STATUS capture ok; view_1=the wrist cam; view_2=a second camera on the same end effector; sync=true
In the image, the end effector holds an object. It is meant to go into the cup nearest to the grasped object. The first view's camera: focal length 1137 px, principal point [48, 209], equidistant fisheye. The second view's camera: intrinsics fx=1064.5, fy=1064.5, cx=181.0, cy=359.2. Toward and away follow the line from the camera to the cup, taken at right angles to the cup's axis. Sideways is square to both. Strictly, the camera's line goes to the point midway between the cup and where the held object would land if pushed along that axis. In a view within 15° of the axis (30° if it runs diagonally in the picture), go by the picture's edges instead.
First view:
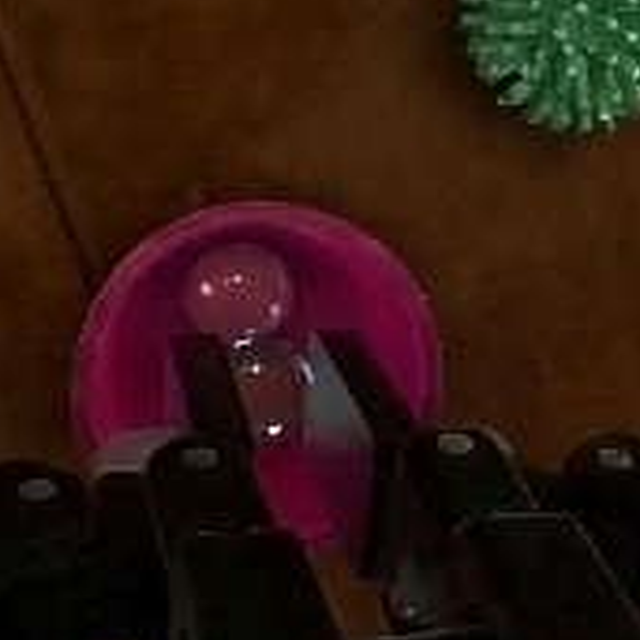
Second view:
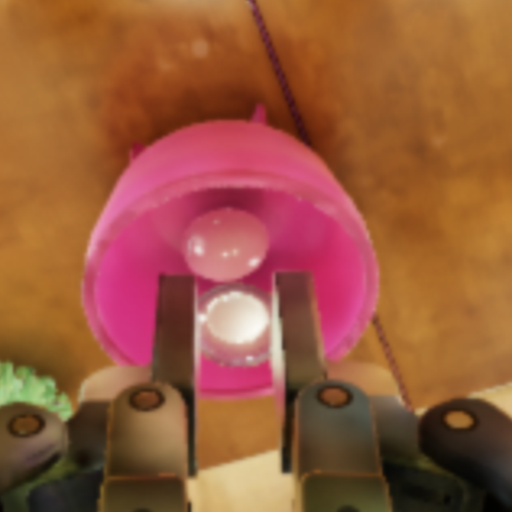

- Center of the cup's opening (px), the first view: [262, 394]
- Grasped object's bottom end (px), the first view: [257, 381]
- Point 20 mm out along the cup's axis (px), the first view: [282, 437]
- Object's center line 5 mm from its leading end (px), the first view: [262, 397]
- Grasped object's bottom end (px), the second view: [237, 318]
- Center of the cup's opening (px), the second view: [230, 300]
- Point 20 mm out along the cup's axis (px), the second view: [236, 371]
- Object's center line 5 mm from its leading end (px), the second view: [237, 331]
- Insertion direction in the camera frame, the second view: [-0.02, -0.70, 0.72]
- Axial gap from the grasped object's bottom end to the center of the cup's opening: 2.3 mm
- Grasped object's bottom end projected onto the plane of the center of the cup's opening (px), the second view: [236, 310]
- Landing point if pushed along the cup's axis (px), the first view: [255, 377]

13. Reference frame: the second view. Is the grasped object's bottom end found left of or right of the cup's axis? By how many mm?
1.0 mm right

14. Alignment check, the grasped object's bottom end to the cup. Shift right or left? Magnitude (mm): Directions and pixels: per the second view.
1.0 mm left

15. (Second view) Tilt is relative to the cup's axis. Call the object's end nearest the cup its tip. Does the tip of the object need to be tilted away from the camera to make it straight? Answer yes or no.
no

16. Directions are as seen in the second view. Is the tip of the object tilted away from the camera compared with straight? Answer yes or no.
yes

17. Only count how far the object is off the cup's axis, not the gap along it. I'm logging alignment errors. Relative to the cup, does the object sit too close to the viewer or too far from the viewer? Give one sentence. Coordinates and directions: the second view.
It sits too far from the viewer.

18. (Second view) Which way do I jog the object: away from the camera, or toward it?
toward

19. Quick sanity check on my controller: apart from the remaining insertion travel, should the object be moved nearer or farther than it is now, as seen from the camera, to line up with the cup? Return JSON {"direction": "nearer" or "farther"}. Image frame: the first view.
{"direction": "farther"}

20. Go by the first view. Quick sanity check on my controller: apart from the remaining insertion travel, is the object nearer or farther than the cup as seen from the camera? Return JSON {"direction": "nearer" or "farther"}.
{"direction": "nearer"}
